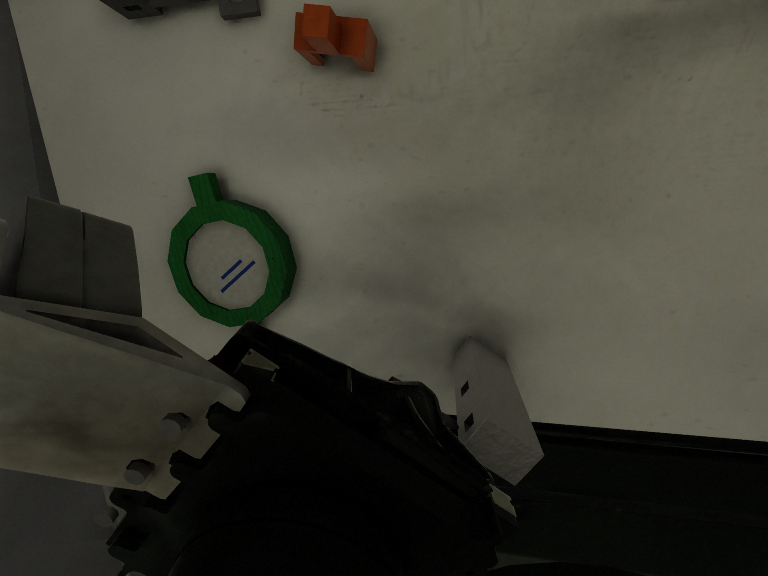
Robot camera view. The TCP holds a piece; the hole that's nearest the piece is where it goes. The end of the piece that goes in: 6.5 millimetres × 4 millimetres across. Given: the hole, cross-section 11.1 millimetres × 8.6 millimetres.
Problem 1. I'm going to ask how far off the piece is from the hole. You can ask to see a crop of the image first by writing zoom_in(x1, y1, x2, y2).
zoom_in(410, 380, 510, 480)
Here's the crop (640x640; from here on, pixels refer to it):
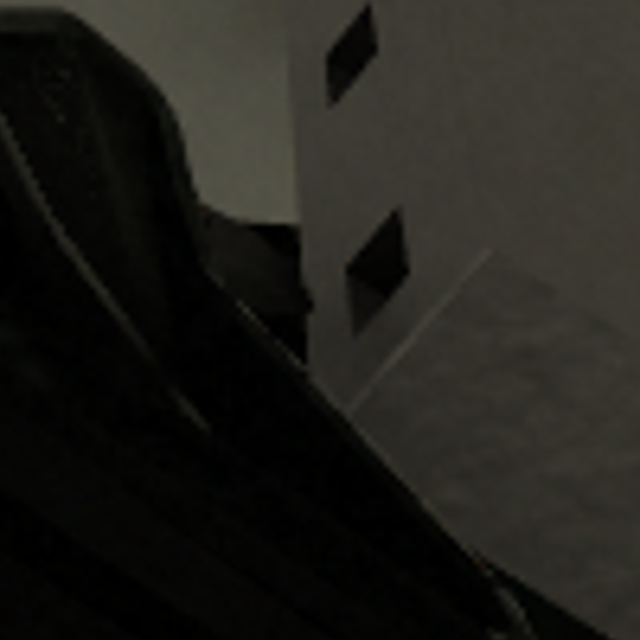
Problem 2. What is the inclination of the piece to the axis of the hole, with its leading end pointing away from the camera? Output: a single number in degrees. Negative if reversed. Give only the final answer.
22
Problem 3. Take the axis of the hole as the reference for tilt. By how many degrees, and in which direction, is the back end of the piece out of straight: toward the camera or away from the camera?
22°, toward the camera
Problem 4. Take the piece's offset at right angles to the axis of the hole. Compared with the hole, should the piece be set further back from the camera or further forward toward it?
Further forward
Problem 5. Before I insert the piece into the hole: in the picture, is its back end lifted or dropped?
Dropped
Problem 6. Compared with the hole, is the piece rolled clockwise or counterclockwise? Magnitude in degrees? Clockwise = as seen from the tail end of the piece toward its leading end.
Can't tell exactly from this view: somewhere between 21° clockwise and 21° counterclockwise. I'd look again from closer, or from another side.
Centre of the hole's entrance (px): (376, 271)
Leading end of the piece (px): (305, 296)
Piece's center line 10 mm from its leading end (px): (230, 259)
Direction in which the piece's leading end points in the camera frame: [0.77, 0.49, 0.40]
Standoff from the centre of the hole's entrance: 3.0 mm
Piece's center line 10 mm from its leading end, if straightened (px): (215, 238)
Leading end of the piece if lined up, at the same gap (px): (348, 253)
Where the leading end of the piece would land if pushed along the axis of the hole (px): (333, 314)
